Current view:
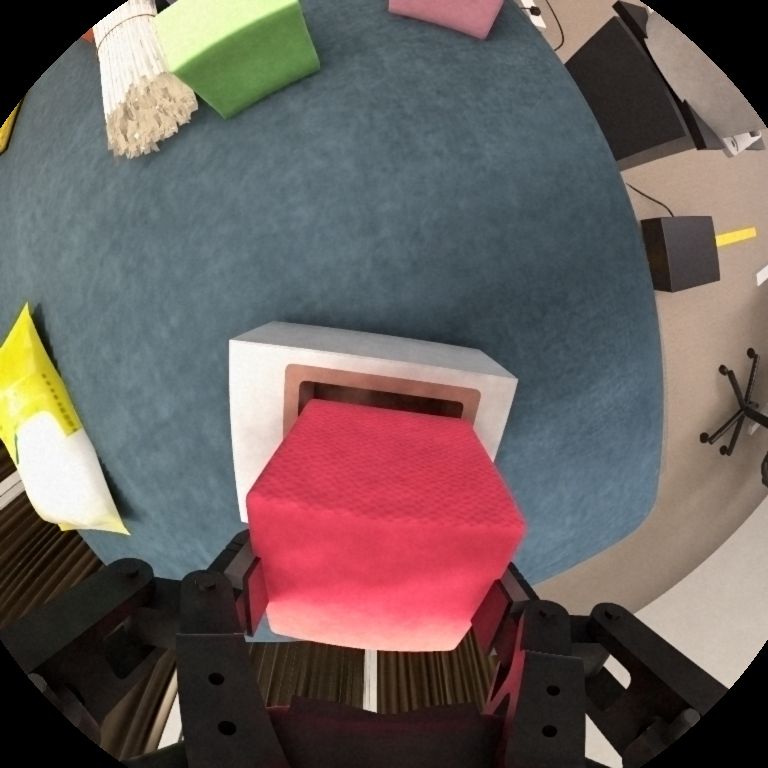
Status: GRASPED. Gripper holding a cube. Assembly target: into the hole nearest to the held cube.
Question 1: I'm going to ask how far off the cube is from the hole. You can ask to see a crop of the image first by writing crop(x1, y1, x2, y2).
crop(120, 260, 510, 650)
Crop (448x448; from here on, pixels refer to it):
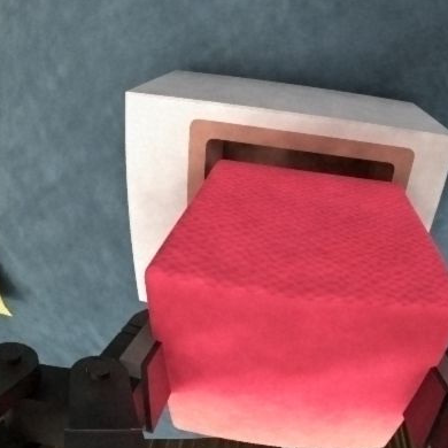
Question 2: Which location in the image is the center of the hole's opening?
(290, 234)
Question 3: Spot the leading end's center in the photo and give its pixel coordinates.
(298, 248)
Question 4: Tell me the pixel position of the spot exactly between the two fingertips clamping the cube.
(293, 345)
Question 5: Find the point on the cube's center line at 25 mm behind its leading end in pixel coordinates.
(297, 287)
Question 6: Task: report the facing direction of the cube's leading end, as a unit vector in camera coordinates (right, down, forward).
[0.01, -0.30, 0.95]
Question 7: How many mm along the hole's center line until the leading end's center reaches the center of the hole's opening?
1.7 mm
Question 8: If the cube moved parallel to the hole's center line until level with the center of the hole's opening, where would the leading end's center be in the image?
(298, 246)
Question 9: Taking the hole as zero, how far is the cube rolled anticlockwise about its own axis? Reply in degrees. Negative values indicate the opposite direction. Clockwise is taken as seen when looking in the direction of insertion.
0
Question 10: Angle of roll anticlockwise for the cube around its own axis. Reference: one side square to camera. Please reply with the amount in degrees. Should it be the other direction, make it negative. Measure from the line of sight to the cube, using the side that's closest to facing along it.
-6
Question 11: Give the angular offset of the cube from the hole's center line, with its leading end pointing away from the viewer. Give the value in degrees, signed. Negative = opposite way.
1
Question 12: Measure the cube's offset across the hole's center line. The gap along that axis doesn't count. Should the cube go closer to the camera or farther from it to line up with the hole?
Closer
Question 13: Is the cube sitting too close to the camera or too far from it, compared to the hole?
Too far
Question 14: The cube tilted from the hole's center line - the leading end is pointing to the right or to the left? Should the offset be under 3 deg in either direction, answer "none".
none
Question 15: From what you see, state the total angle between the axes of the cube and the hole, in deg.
1
